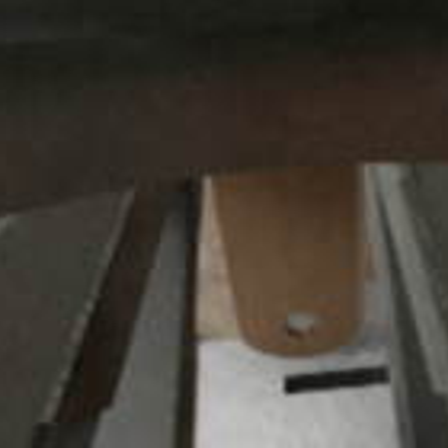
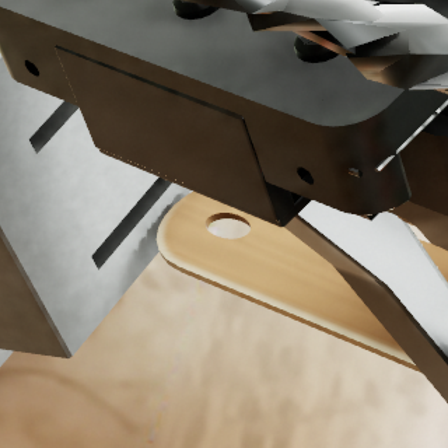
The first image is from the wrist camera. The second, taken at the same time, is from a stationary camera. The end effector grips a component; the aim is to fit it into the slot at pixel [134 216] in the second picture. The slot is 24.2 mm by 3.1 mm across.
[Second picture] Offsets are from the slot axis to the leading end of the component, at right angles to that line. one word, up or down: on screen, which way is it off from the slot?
up
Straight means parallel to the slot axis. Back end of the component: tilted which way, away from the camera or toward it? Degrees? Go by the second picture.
Toward the camera, 3°
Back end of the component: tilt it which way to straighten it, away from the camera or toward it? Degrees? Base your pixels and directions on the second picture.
Away from the camera, 3°
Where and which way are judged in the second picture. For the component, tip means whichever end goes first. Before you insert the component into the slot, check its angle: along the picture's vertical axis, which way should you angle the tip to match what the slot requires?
Down
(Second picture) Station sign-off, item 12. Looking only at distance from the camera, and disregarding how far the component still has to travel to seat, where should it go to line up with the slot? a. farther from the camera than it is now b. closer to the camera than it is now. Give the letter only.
b
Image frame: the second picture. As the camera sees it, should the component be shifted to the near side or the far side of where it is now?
the near side
